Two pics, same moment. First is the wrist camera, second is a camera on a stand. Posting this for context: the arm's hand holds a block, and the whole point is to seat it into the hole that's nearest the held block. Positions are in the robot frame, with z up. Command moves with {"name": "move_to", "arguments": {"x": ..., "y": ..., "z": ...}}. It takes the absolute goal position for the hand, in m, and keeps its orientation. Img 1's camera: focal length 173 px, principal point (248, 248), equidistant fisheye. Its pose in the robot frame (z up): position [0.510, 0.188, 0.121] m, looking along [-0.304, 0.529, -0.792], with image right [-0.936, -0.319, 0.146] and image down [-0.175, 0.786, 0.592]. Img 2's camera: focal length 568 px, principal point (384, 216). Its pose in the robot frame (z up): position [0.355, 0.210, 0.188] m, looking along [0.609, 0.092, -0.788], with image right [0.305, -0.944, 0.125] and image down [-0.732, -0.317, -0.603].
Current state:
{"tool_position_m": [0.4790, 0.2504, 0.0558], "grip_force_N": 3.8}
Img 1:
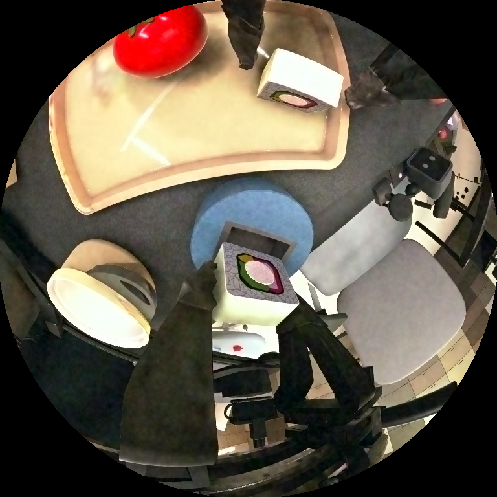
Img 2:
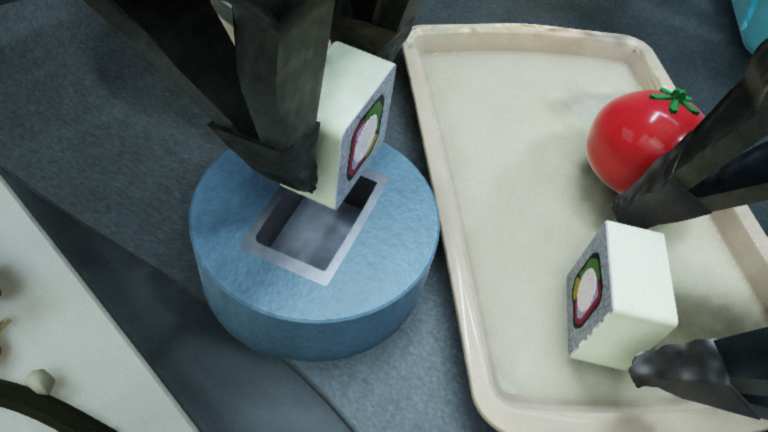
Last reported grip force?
3.8 N

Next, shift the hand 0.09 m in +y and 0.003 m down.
{"name": "move_to", "arguments": {"x": 0.4790, "y": 0.3404, "z": 0.0528}}
